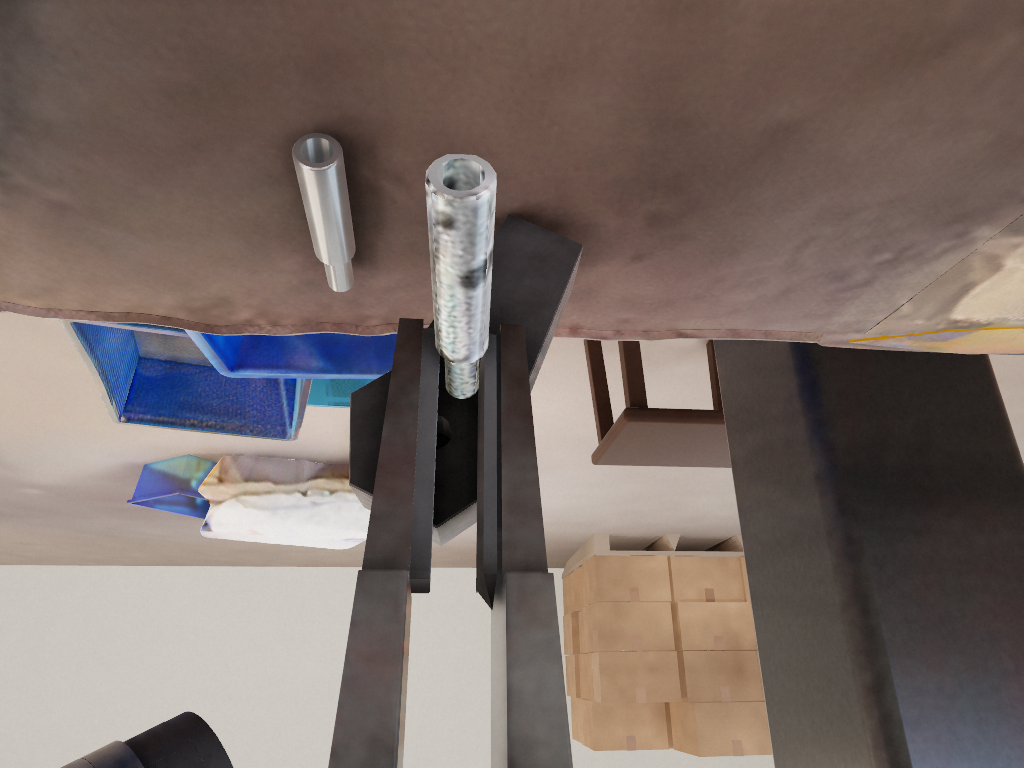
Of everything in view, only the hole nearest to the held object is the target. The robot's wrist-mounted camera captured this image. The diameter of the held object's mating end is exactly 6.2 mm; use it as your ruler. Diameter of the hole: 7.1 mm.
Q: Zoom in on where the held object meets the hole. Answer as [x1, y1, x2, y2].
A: [350, 270, 590, 510]
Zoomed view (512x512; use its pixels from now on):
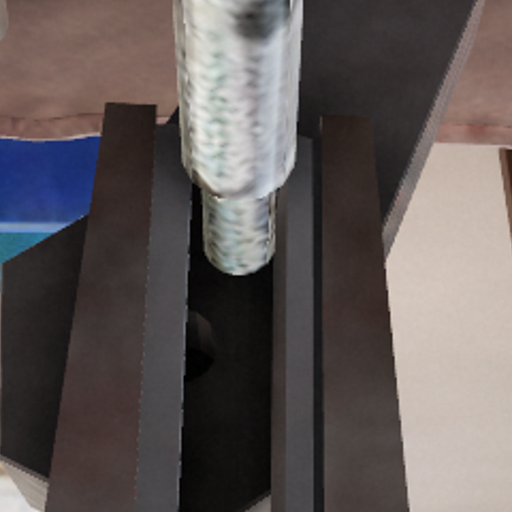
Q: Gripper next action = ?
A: Swing the held object's back end 9 degrees nearer to the camera, pivoting on its leading end. Move the held object 6 mm to the left and 7 mm nearer to the camera. Then push it straight in.
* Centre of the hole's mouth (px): (177, 345)
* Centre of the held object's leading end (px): (239, 248)
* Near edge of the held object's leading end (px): (243, 278)
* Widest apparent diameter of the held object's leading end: 70 px
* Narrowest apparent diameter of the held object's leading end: 59 px
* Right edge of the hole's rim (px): (217, 341)
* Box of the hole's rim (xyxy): [137, 308, 216, 383]
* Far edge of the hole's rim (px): (173, 308)
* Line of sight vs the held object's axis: 32 degrees
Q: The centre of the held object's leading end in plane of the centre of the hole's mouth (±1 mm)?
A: No
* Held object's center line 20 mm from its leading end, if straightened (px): (235, 142)
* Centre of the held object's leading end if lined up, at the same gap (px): (174, 328)
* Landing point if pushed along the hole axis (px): (240, 267)
